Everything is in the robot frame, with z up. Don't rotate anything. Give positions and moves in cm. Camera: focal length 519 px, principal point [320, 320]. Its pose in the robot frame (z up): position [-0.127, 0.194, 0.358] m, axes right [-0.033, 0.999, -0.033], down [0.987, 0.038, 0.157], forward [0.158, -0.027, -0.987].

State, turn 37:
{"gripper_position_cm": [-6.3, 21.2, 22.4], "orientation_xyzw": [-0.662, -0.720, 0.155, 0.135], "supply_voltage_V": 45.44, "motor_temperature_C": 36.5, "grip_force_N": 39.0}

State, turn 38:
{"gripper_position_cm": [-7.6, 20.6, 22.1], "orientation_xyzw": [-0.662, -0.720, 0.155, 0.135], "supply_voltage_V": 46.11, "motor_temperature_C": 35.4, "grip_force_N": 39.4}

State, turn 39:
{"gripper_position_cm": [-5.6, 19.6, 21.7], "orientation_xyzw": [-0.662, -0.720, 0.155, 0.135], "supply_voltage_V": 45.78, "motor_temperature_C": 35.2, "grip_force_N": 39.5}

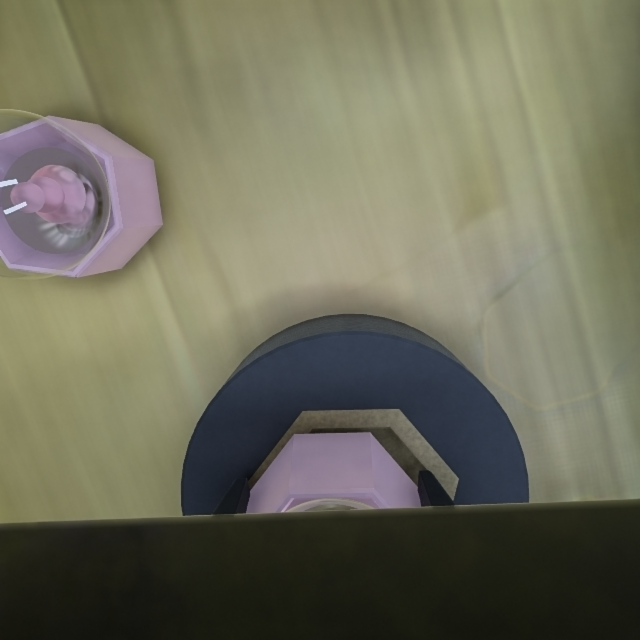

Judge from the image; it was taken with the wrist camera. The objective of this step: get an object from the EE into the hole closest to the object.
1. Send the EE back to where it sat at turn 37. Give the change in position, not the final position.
[-0.7, 1.6, 0.7]
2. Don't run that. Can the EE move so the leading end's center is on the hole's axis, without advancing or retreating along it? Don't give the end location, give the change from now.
[-0.1, 0.6, 0.0]
